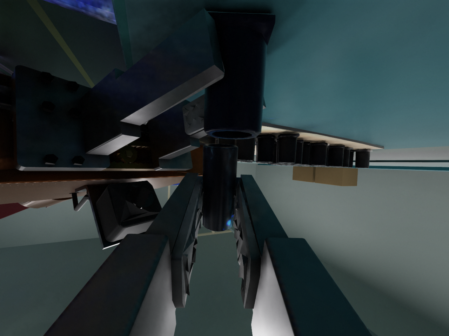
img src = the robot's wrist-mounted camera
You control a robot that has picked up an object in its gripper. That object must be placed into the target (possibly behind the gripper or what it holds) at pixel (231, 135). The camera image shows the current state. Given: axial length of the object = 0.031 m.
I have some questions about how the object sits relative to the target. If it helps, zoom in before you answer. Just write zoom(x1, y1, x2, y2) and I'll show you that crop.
zoom(150, 120, 300, 270)
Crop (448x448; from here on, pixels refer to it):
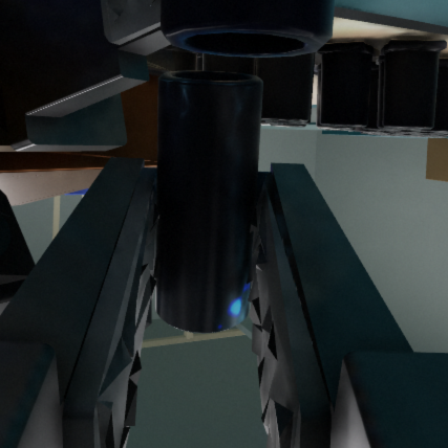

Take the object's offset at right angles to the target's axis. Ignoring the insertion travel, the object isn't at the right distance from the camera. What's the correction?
Bring it closer to the camera.

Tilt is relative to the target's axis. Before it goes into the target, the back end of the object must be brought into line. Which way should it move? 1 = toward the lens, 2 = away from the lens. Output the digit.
1

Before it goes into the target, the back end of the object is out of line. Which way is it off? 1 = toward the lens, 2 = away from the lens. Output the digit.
2

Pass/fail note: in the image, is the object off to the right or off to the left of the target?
Off to the left

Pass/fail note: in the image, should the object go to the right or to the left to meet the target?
To the right

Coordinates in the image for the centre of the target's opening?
x=244, y=45

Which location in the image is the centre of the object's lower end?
x=211, y=75

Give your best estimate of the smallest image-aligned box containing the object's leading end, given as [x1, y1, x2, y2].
[158, 70, 263, 82]

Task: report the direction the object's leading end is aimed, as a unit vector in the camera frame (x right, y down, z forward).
[0.04, -0.97, -0.23]

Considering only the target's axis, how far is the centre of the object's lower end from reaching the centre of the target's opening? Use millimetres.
3 mm

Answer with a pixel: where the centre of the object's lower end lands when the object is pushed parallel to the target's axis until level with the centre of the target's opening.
x=212, y=48
